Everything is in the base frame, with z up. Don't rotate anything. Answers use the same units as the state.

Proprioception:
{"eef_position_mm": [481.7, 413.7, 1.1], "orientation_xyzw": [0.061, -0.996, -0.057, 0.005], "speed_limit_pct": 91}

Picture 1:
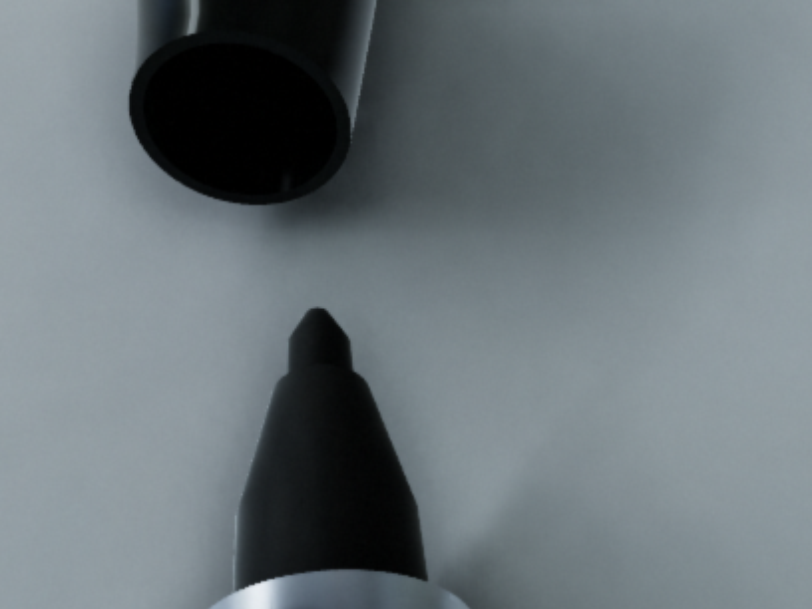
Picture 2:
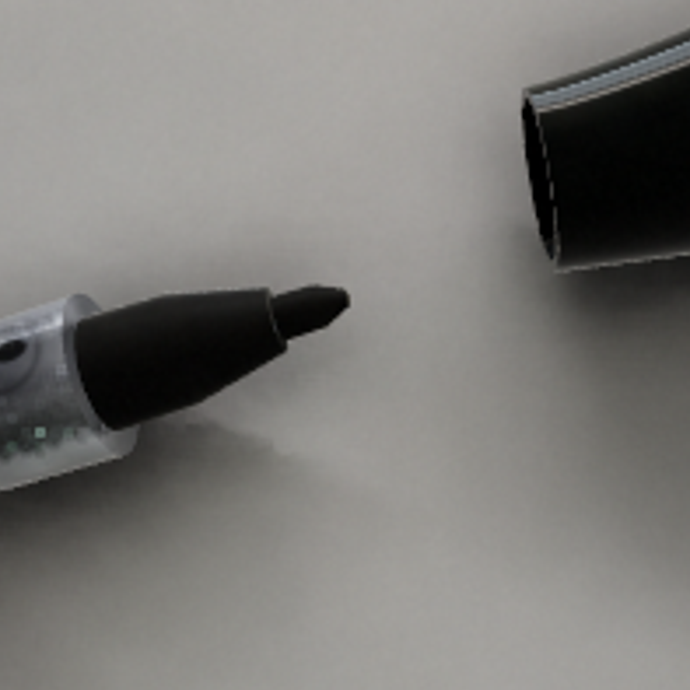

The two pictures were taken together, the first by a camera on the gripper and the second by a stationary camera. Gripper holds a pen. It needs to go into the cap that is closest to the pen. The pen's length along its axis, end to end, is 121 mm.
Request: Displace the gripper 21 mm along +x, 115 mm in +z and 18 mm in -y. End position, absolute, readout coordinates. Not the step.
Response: [502.7, 395.7, 116.1]
